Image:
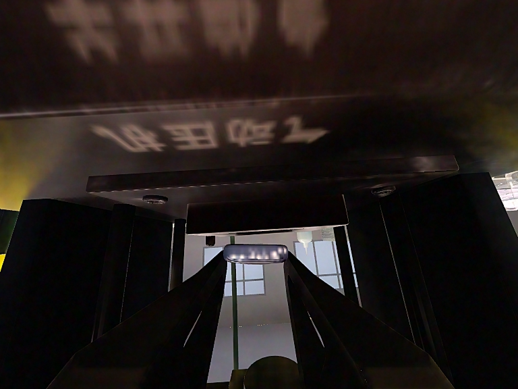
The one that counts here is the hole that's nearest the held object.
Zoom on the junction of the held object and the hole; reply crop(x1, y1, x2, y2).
crop(140, 120, 350, 330)
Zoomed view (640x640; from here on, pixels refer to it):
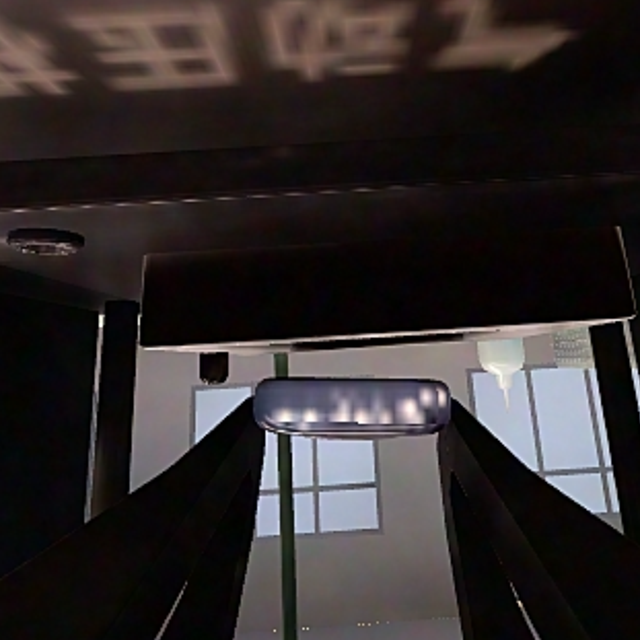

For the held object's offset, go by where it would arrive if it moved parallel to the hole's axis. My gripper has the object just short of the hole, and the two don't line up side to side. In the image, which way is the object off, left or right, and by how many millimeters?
Left, 7.6 mm

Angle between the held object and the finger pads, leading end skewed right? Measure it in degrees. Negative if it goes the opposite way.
0

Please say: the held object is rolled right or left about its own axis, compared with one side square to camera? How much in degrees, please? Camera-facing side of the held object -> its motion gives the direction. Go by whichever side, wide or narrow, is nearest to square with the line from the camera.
right, 2°

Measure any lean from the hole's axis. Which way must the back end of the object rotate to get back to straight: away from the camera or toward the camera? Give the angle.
Away from the camera, 4°

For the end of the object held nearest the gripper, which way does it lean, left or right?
left

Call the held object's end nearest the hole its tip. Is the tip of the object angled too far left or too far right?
Too far right
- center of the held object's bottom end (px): (351, 381)
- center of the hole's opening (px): (382, 342)
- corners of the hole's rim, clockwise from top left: (253, 344), (518, 328), (465, 340), (293, 351)
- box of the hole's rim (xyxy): [253, 328, 518, 351]
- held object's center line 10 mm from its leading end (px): (350, 429)
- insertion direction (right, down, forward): [-0.06, -0.96, 0.26]
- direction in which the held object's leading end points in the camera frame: [0.01, -0.95, 0.33]
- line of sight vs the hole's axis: 88°
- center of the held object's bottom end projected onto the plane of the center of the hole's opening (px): (349, 344)
